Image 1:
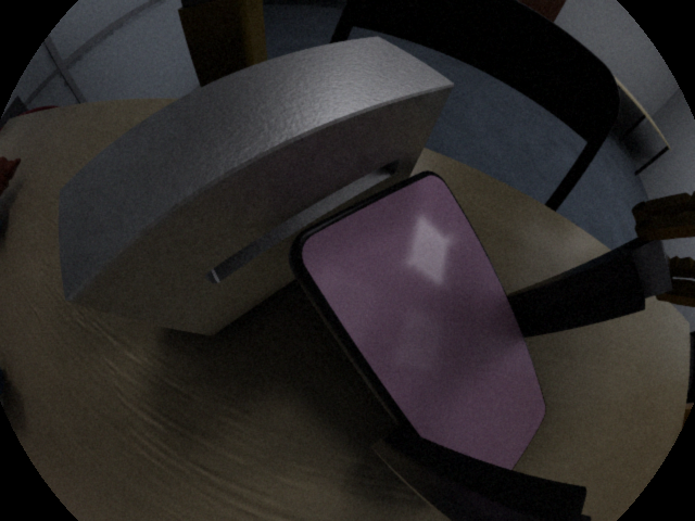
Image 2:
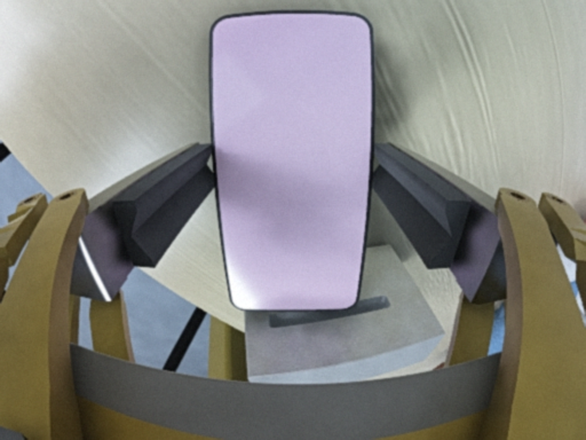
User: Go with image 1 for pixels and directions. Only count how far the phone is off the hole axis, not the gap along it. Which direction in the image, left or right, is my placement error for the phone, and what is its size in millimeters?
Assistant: Right, 18.6 mm
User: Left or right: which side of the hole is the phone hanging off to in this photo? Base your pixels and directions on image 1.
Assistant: right
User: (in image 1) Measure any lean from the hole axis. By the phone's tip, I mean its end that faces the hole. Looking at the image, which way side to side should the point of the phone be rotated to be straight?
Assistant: Left
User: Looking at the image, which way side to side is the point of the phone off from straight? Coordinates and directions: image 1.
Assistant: Right
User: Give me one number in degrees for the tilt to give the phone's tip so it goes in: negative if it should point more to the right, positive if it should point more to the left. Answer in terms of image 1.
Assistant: +7.4°
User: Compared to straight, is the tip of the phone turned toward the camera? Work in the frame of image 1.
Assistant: Yes
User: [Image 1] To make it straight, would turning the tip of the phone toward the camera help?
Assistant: No
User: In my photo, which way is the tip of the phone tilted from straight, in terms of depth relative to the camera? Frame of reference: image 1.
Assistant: Toward the camera
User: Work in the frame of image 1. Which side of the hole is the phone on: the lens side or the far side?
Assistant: the far side
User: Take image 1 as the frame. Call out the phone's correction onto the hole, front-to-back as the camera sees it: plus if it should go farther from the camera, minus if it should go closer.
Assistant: -12.3 mm
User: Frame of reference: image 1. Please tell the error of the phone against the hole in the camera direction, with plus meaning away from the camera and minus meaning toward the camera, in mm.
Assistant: +12.3 mm
